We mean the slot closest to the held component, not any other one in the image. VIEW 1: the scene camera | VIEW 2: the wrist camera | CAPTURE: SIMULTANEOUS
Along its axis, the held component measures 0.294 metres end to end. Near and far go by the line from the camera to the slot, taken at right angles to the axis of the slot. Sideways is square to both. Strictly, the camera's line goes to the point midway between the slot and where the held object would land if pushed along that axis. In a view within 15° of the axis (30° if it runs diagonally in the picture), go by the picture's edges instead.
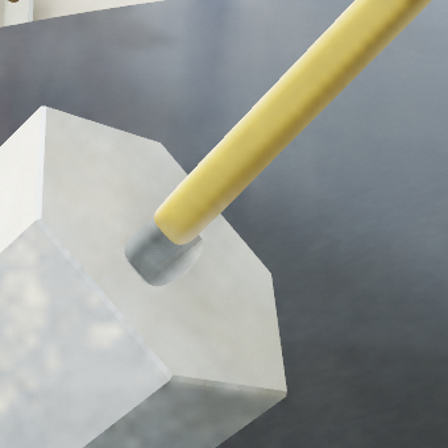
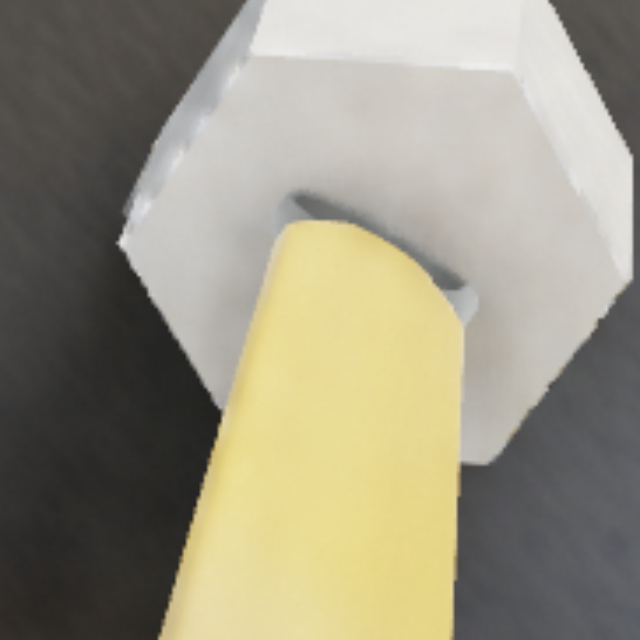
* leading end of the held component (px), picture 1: [179, 220]
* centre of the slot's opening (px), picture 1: [166, 248]
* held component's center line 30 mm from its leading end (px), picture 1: [347, 58]
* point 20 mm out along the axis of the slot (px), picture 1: [279, 152]
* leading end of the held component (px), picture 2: [372, 267]
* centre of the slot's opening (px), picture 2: [373, 264]
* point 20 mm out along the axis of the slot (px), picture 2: [354, 359]
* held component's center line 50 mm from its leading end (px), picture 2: [323, 501]
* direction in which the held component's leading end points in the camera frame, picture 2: [0.06, -0.37, 0.93]
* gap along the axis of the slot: 4.2 mm
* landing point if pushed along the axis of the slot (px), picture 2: [376, 248]
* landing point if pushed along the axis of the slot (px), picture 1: [156, 240]
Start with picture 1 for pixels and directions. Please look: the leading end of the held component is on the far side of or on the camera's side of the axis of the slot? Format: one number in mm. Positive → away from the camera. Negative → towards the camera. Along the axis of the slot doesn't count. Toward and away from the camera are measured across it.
-0.7
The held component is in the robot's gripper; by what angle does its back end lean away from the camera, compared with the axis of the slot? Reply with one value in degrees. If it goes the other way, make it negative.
-1
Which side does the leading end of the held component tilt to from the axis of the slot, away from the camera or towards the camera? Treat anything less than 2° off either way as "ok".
ok
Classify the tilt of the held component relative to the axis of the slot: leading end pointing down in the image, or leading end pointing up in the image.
down
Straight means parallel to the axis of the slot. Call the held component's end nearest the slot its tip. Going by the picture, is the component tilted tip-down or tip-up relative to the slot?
tip-down
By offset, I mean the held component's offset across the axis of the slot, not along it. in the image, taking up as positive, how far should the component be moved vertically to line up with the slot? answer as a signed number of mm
-1.6 mm
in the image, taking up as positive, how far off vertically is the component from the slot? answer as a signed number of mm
+1.6 mm
